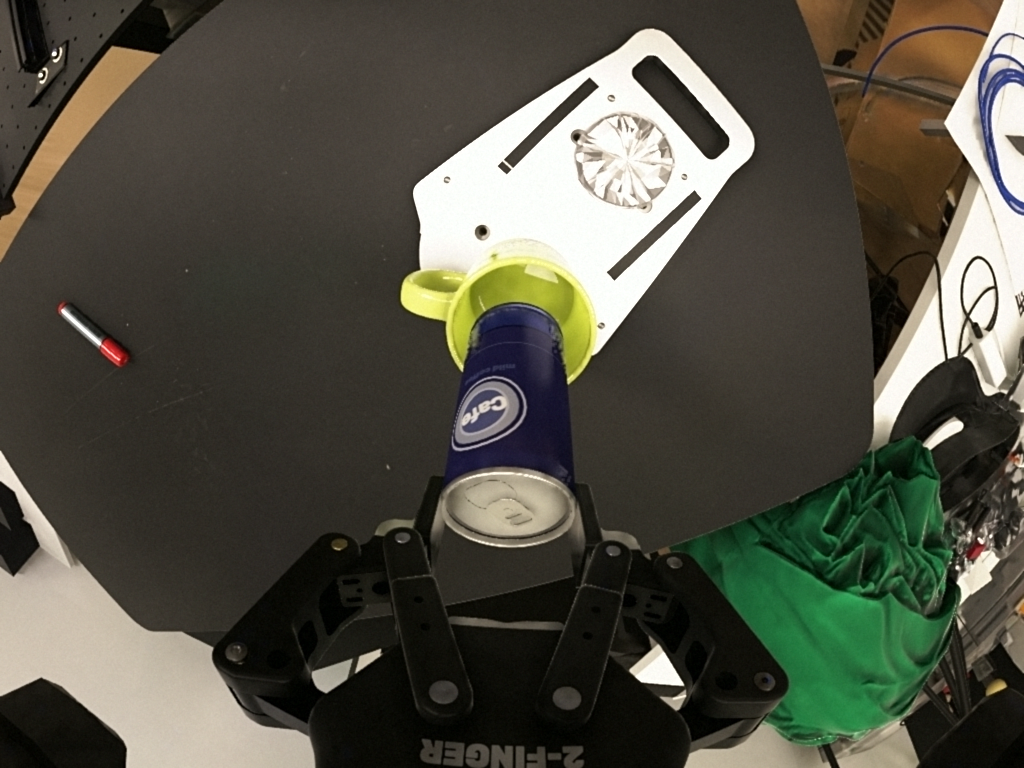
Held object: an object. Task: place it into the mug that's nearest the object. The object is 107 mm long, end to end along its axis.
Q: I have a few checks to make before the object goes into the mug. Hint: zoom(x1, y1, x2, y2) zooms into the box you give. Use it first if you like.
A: zoom(290, 130, 650, 490)
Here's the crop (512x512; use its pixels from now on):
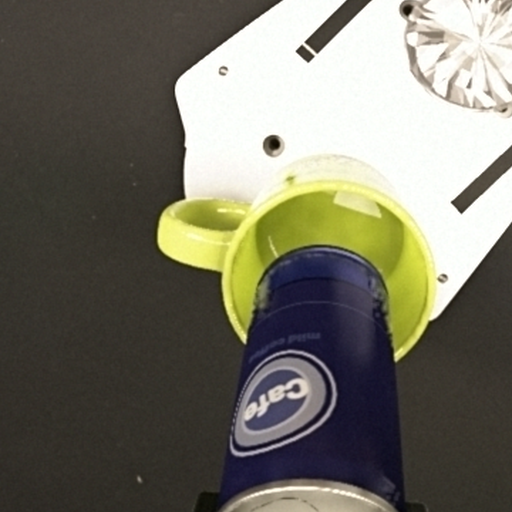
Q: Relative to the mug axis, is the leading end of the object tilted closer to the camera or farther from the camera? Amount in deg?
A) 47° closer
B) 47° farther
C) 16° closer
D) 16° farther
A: C
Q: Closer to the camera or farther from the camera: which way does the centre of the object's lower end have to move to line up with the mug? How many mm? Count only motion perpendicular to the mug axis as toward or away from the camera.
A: closer, 0.1 mm
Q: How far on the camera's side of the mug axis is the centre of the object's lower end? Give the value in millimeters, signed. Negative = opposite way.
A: -0.1
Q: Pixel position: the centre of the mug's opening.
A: (329,288)
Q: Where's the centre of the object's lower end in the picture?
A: (321,301)
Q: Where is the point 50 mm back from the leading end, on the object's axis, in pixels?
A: (317,394)
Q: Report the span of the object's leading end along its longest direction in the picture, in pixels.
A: 133 px
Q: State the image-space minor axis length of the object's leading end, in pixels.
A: 107 px
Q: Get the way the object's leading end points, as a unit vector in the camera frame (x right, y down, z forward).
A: [0.04, -0.66, 0.75]
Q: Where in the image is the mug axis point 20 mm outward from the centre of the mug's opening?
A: (329,306)
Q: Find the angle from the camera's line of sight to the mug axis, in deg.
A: 19°
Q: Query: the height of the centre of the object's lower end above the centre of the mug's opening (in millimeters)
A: 14.4 mm
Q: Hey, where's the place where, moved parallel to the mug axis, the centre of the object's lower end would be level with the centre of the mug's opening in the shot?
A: (322,288)
